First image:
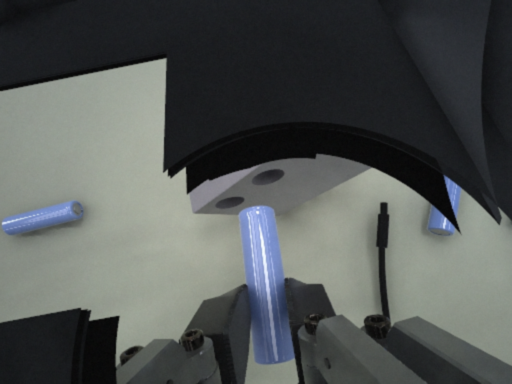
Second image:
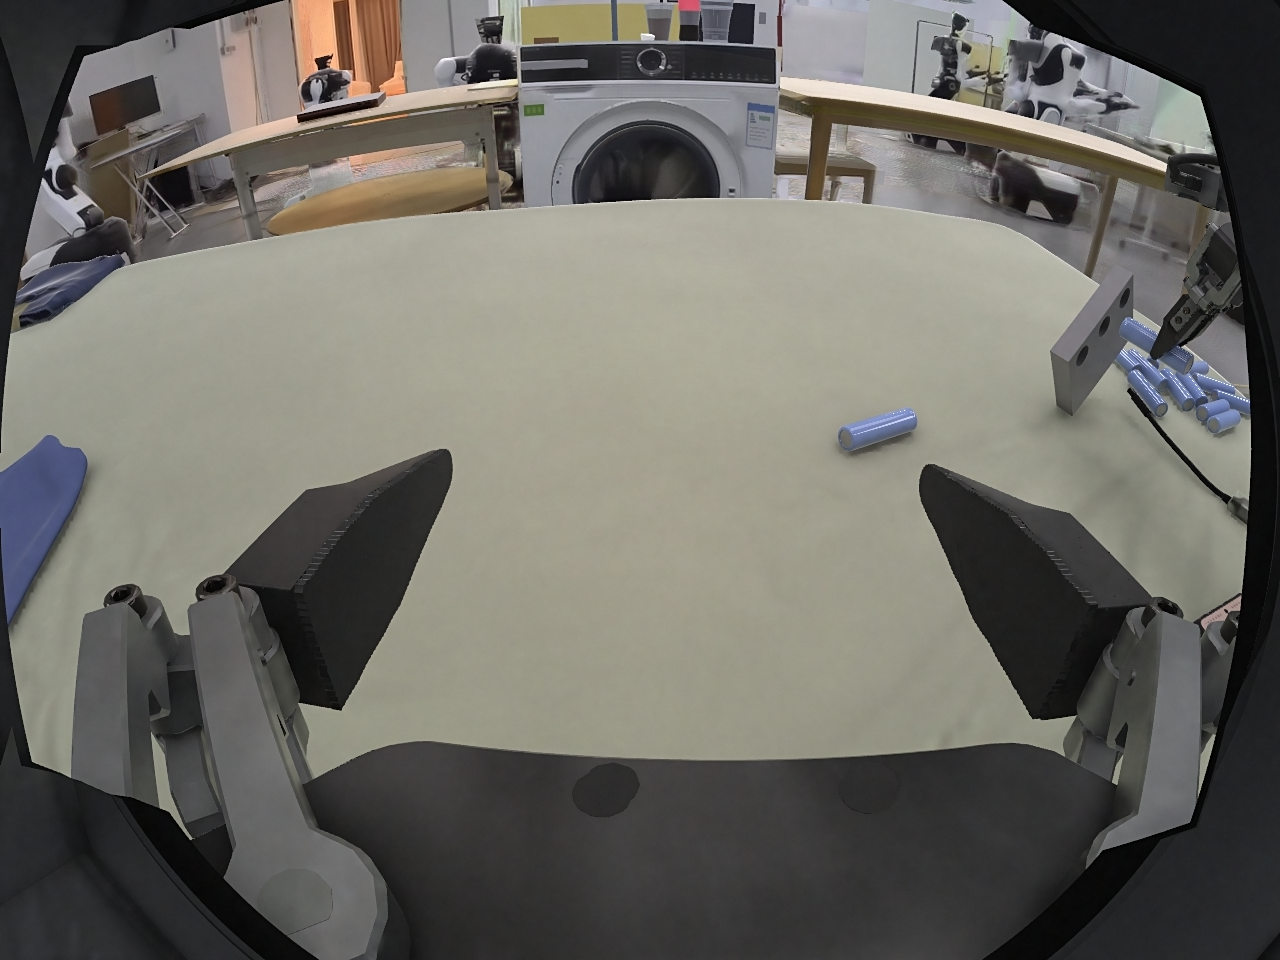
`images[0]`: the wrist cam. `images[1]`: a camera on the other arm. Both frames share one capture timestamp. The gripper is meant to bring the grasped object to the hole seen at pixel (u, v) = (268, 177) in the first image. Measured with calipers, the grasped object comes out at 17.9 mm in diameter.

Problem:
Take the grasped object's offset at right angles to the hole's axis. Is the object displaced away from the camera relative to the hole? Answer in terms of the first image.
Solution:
No
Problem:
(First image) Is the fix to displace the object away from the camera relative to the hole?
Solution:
Yes
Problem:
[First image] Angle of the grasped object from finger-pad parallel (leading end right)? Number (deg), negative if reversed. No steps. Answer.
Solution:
0
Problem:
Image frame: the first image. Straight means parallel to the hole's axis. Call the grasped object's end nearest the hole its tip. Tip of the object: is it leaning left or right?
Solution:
Right.
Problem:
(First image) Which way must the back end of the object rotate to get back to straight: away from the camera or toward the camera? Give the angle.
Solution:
Away from the camera, 2°
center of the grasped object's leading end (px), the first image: (256, 211)
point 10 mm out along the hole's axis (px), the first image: (272, 193)
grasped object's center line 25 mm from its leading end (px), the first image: (262, 261)
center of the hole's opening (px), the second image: (1104, 326)
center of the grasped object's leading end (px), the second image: (1124, 326)
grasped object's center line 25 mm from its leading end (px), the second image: (1149, 341)
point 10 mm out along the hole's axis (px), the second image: (1114, 332)
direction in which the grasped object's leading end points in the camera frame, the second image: [-0.34, -0.56, 0.75]
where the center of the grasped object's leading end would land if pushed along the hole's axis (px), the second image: (1103, 314)
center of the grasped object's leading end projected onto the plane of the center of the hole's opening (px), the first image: (246, 174)
